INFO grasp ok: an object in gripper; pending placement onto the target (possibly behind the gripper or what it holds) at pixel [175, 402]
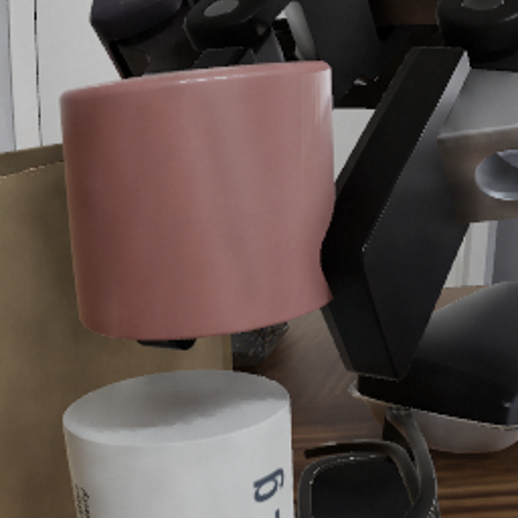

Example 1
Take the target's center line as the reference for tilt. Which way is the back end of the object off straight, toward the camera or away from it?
Toward the camera, by 4°.
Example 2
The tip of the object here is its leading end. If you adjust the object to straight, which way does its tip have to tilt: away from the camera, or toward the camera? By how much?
Toward the camera, 4 degrees
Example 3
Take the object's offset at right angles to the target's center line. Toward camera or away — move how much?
5.7 mm away from the camera.
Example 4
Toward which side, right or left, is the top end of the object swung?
left
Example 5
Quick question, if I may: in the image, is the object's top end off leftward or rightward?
It is off 3° leftward.
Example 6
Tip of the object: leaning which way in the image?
Right
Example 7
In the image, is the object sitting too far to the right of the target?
Yes
